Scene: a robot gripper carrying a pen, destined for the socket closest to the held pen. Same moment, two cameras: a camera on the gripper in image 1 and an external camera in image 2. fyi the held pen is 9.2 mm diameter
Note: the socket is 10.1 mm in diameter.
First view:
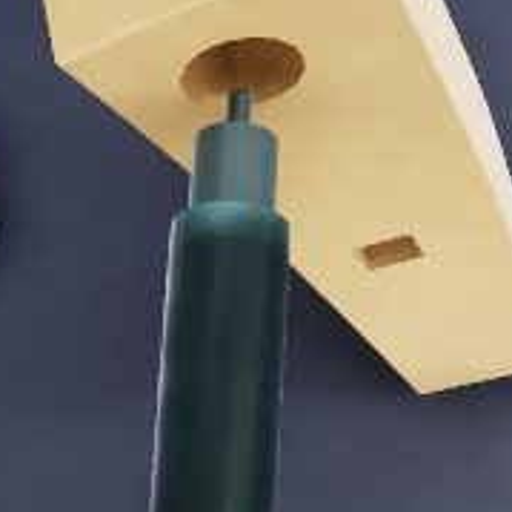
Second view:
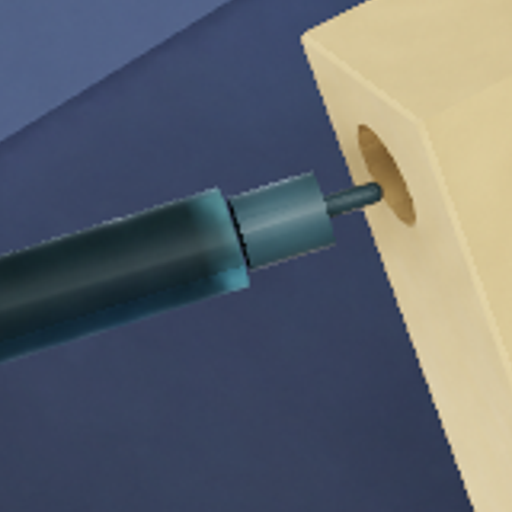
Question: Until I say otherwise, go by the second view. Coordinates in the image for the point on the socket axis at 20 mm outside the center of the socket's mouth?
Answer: (189, 278)
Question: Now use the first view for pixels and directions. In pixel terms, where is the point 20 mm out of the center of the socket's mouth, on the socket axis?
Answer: (293, 273)
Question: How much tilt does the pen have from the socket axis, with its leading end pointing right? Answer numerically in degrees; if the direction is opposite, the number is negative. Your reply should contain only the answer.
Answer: 14
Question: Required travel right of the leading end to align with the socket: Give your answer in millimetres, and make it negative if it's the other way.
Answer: 0.6
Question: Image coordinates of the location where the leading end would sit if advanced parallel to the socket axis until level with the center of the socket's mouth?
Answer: (239, 86)
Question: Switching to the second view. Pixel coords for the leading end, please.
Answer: (383, 189)
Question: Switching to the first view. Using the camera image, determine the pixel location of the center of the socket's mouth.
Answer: (243, 73)
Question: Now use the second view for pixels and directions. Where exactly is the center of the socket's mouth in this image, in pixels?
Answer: (386, 175)
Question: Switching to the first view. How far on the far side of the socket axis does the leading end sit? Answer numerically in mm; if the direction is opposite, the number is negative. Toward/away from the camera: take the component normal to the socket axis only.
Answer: 1.9
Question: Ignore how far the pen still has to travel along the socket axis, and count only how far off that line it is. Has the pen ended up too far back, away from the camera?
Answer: Yes
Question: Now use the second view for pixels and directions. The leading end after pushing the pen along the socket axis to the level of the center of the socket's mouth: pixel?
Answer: (387, 187)
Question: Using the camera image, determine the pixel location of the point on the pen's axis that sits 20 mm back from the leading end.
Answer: (167, 257)
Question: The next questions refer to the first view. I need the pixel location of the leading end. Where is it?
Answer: (240, 90)
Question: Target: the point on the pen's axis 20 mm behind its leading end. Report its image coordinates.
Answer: (226, 293)
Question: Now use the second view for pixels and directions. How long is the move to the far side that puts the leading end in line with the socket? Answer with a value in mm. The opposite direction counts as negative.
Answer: -1.7
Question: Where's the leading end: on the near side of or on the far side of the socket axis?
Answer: Far side
